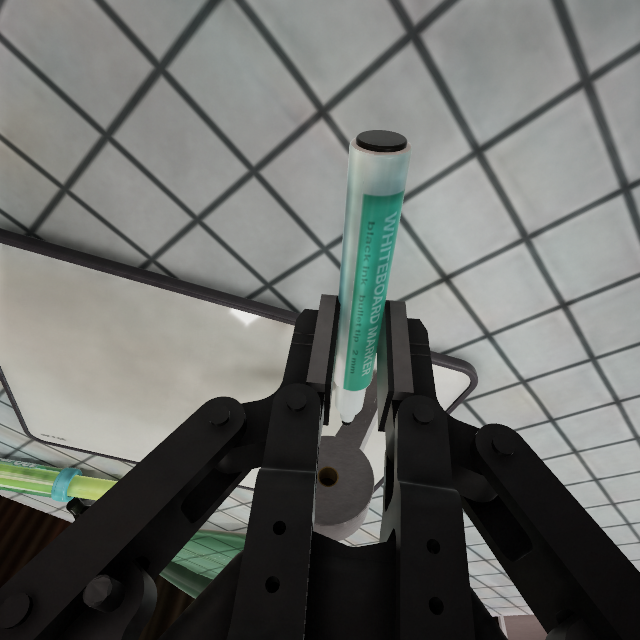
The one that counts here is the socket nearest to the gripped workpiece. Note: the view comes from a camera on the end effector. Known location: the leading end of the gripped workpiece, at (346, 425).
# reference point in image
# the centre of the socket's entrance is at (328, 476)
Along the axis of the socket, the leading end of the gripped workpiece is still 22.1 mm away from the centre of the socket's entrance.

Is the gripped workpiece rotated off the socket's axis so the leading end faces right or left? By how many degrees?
0 deg

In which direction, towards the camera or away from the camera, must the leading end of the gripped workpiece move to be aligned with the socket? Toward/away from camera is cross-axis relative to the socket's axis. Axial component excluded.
Towards

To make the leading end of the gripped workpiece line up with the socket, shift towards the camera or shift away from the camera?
Towards

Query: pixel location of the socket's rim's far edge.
(329, 467)

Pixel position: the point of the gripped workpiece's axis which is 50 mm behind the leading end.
(355, 349)

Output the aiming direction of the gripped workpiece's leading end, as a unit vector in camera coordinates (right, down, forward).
[-0.02, 0.73, 0.68]

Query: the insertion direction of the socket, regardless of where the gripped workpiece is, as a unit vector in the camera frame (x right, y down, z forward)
[-0.03, 0.73, 0.68]

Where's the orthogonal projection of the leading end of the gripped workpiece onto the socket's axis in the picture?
(330, 452)

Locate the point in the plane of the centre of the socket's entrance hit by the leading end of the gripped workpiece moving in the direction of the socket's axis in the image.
(342, 449)
